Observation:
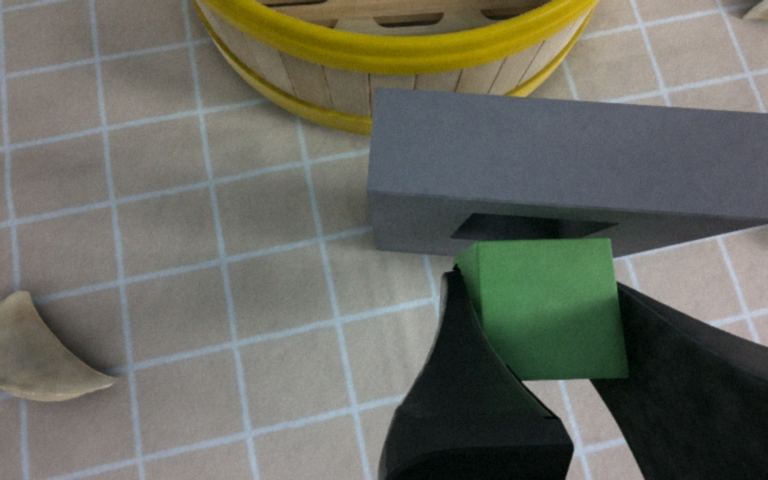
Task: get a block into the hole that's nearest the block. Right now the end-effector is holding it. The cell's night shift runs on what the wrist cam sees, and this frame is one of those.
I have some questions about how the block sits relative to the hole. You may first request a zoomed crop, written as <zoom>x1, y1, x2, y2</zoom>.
<zoom>380, 90, 720, 430</zoom>
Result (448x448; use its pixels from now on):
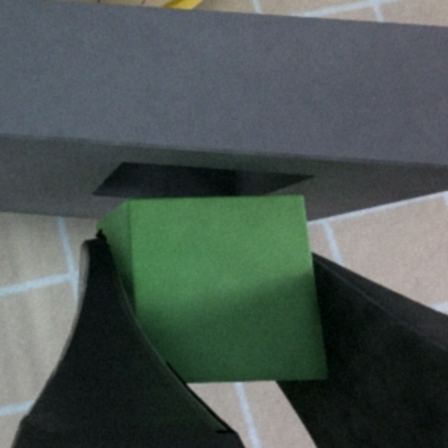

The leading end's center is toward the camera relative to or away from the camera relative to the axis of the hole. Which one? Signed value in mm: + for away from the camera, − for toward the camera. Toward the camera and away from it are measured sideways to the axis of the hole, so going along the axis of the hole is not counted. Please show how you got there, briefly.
Leading end at [185, 209], hole at [186, 187]
Gap along the axis ≈ 6.7 mm
Pushed straight in, it lands at [185, 180]
Its miss has a component of 6.5 px toward the camera
Scale that way ≈ 0.92 px/mm
Offset = 6.5 / 0.92 = 7.1 mm
=> -7.1

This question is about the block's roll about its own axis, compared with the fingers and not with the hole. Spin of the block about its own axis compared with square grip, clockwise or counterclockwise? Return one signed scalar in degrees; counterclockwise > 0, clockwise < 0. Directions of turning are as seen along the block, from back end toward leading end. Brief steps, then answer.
Across its leading end, its midline runs from [107, 211] to [262, 207]
Square in the fingers, that would run from [108, 211] to [261, 207]
So it's rolled about 1° counterclockwise
=> +1

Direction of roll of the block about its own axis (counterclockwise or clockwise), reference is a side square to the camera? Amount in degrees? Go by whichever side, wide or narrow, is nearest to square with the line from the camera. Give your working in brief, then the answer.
Across its leading end, its midline runs from [107, 211] to [262, 207]
Square to the camera, that would run from [107, 215] to [270, 203]
So it's rolled about 19° clockwise
=> 19° clockwise

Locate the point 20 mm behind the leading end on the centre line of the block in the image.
[193, 300]

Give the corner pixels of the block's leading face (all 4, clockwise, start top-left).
[95, 222], [124, 198], [304, 193], [230, 218]

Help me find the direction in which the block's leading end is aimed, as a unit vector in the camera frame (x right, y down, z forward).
[-0.03, -0.98, 0.19]

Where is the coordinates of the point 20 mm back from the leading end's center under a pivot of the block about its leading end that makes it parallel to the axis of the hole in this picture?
[183, 300]

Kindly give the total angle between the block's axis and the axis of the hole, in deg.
6
